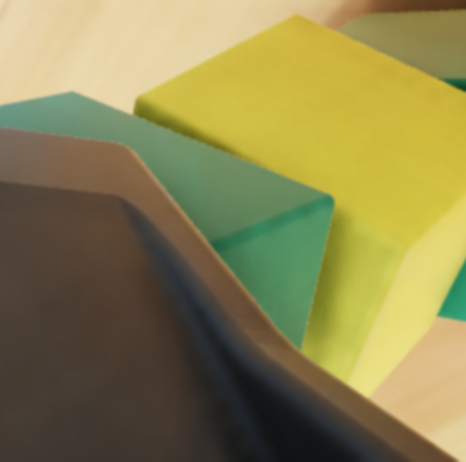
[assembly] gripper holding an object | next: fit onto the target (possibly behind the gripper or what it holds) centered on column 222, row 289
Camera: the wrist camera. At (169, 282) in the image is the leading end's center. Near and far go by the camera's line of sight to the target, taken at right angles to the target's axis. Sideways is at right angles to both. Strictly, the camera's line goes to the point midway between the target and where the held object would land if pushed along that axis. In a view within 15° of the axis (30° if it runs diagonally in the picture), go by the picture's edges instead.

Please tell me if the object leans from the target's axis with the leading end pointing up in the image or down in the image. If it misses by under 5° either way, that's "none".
Down
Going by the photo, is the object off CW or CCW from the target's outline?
It's off 11° CCW.
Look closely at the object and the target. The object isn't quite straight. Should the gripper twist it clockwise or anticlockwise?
clockwise
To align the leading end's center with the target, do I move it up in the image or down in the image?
Down
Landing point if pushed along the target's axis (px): (202, 257)
